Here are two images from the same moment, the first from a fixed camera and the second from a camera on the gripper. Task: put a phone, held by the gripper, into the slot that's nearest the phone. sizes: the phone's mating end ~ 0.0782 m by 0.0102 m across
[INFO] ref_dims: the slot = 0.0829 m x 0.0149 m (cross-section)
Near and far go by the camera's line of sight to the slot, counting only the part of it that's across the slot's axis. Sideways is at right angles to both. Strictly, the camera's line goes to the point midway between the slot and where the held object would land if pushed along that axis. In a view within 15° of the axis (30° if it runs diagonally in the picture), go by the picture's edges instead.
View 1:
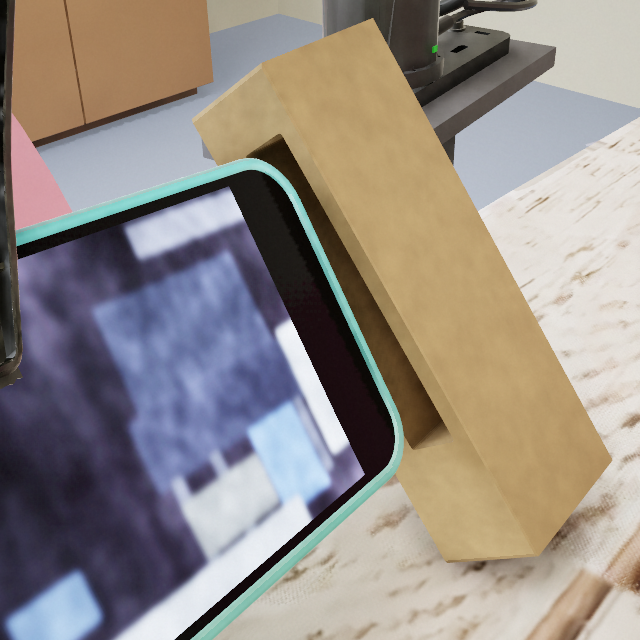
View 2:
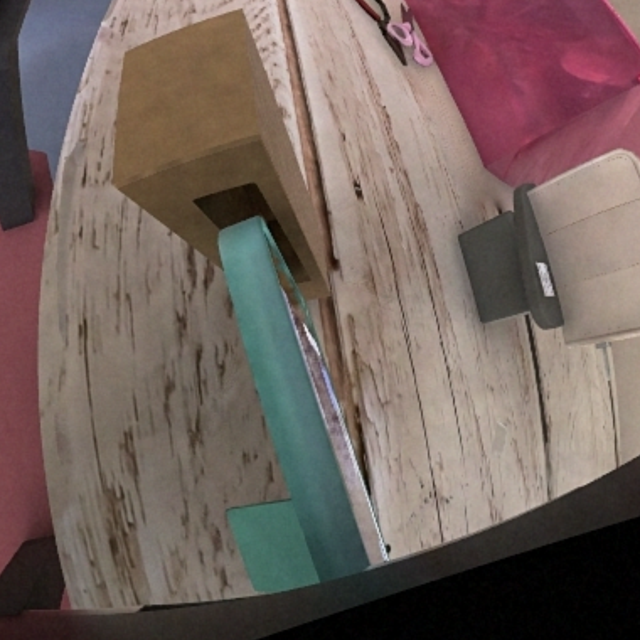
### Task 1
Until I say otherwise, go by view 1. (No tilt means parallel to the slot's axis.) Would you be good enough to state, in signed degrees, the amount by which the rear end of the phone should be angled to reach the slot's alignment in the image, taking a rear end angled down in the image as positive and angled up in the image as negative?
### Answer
+4°
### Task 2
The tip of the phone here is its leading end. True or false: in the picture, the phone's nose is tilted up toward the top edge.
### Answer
False
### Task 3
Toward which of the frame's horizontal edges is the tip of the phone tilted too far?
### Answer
Toward the bottom edge
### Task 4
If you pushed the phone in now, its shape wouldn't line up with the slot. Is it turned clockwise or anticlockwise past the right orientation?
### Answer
It's turned clockwise past it.
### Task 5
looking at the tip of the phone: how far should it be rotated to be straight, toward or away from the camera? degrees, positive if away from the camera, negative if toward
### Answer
-9°
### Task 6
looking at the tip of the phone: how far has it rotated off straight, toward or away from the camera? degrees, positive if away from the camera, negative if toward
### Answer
+9°
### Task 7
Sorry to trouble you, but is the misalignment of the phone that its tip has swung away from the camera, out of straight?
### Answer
Yes
